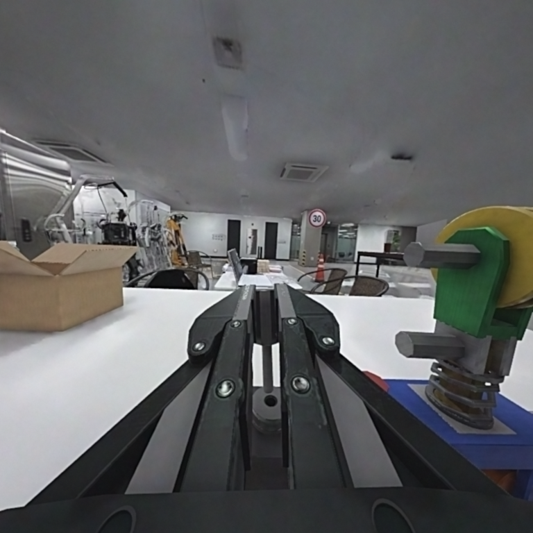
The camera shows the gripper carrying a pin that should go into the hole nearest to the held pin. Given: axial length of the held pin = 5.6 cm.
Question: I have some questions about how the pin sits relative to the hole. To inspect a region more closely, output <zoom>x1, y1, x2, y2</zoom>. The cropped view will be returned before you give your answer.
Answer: <zoom>190, 310, 350, 470</zoom>
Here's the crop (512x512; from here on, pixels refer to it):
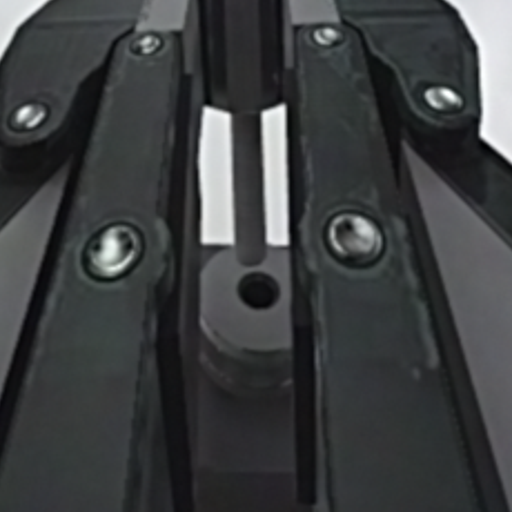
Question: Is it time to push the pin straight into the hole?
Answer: Not yet. Swing the pin's back end 5.9° to the right and 15.7° toward the viewer, pivoting on its bottom. Shift the pin 0.2 cm to the right and 0.9 cm away from the viewer. Then push it straight in.
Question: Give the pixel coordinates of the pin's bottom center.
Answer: (251, 260)
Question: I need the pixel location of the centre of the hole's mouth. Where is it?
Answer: (258, 290)
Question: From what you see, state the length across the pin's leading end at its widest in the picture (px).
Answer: 34 px
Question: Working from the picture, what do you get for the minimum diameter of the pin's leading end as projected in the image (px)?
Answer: 19 px
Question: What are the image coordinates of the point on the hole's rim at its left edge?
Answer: (239, 288)
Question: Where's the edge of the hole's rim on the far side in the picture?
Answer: (259, 274)
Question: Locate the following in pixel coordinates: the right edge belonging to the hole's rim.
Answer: (277, 292)
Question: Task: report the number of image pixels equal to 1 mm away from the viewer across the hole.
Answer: 4.6
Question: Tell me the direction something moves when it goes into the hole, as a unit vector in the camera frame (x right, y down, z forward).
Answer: [-0.05, 0.99, 0.12]
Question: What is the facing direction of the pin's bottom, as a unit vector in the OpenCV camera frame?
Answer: [0.04, 0.99, -0.16]
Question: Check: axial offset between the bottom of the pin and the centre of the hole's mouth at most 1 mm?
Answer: no
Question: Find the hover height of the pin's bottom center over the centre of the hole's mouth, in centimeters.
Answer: 1.5 cm
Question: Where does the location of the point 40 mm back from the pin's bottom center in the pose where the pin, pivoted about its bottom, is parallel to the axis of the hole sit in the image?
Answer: (263, 41)
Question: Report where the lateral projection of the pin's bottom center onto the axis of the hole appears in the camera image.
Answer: (262, 220)
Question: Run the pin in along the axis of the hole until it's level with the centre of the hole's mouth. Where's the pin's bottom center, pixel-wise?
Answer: (246, 335)
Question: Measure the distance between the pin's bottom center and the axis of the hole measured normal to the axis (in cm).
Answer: 0.9 cm
